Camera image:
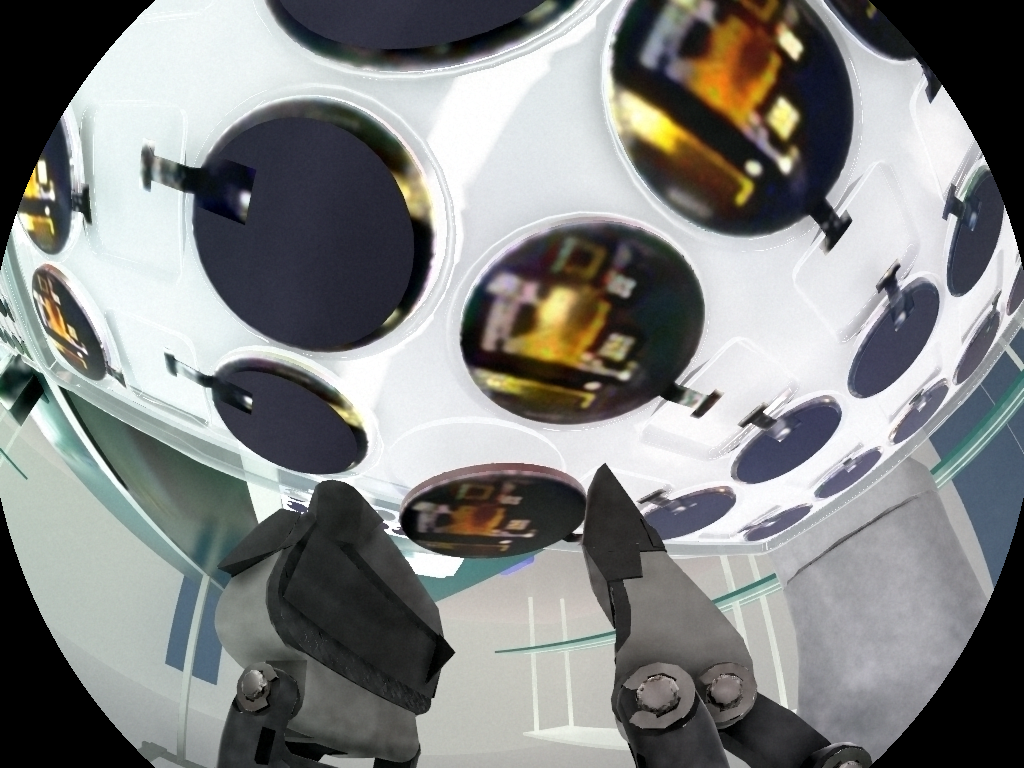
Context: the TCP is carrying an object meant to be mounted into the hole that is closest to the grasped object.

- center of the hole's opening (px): (474, 479)
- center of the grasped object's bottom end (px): (494, 514)
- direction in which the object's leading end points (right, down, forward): [-0.12, -0.66, 0.74]
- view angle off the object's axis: 62.5°
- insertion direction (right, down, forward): [-0.03, -0.70, 0.71]
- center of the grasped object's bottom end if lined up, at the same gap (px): (473, 520)
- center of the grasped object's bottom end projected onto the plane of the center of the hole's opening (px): (494, 473)

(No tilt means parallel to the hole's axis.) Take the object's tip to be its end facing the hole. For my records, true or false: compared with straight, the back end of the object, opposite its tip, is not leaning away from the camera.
True

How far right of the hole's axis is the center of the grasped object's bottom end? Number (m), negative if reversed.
0.0051

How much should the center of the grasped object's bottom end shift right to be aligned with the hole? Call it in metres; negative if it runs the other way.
-0.0051

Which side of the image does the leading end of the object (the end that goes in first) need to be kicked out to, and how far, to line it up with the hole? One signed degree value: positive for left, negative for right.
-4.8°

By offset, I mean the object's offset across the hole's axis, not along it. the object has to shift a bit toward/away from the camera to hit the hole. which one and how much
away, 3.9 mm

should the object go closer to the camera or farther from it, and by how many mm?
farther from the camera, 3.9 mm
